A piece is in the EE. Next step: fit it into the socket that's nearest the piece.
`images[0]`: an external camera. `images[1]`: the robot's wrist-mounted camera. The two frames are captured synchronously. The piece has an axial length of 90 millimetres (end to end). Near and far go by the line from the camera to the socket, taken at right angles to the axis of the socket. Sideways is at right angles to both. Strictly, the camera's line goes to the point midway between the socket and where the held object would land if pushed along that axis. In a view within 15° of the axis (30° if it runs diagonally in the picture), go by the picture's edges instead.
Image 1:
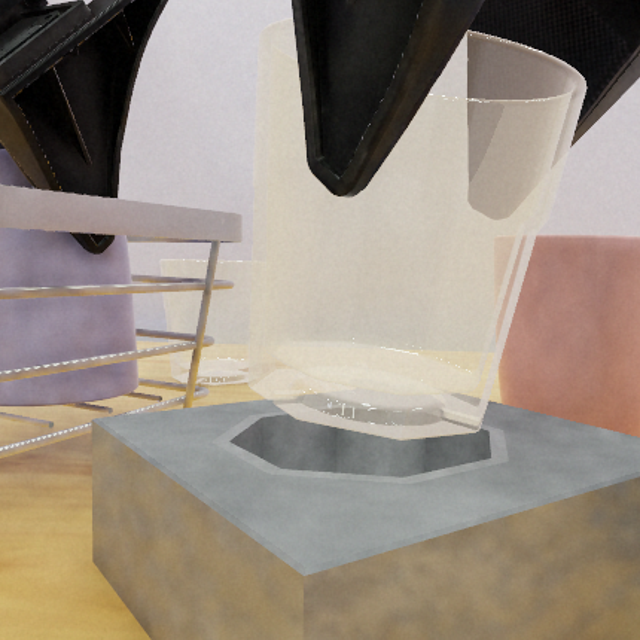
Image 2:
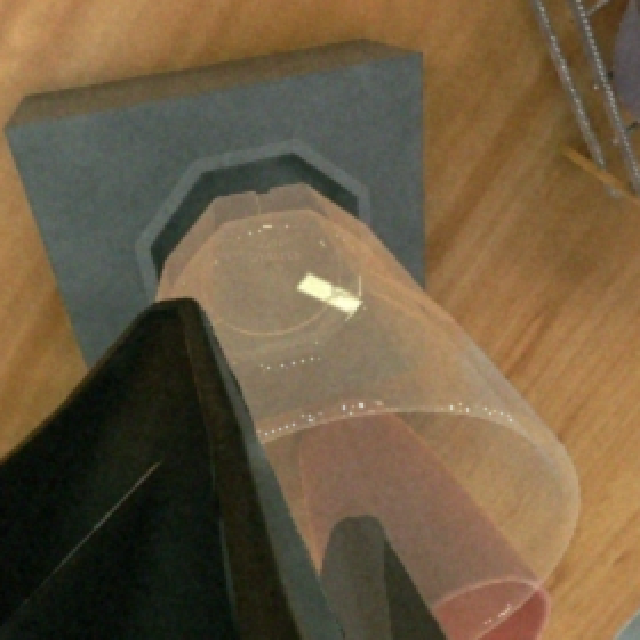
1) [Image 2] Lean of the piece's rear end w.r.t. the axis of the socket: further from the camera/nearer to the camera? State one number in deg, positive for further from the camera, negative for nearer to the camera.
1
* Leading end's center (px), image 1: [368, 398]
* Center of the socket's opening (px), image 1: [365, 435]
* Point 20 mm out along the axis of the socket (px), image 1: [367, 365]
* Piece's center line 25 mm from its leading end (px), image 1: [382, 311]
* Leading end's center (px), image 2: [272, 276]
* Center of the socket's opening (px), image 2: [264, 259]
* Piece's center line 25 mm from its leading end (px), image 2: [285, 328]
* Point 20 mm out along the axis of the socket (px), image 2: [281, 289]
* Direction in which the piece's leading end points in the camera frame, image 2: [-0.17, -0.45, 0.88]
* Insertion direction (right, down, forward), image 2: [-0.30, -0.37, 0.88]
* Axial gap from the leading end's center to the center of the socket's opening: 11 mm
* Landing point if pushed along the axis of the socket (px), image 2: [263, 260]
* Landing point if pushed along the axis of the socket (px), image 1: [367, 435]
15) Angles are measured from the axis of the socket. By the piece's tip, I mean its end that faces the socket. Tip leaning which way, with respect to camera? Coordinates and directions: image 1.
Away from the camera.
